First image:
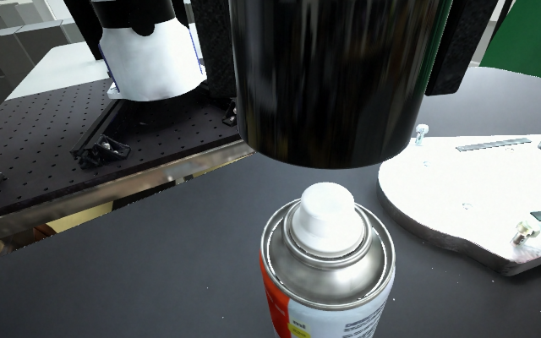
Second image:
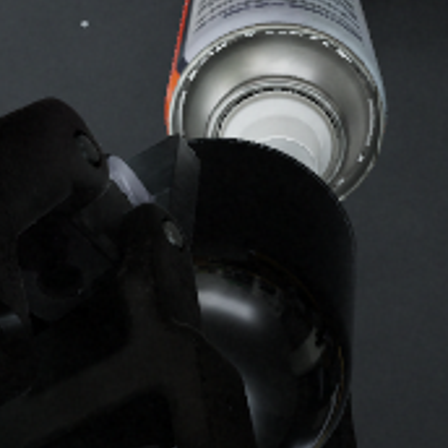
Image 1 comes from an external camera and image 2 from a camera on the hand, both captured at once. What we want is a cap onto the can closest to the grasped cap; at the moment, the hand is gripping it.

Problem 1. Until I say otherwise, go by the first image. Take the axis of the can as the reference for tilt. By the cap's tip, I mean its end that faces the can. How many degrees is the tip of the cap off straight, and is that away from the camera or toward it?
4°, toward the camera

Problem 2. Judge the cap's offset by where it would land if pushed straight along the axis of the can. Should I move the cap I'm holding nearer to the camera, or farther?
I should move it nearer.

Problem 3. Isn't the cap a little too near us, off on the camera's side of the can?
No

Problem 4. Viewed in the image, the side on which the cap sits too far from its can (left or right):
Left

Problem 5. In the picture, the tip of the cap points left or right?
left

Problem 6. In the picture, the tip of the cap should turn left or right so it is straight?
right
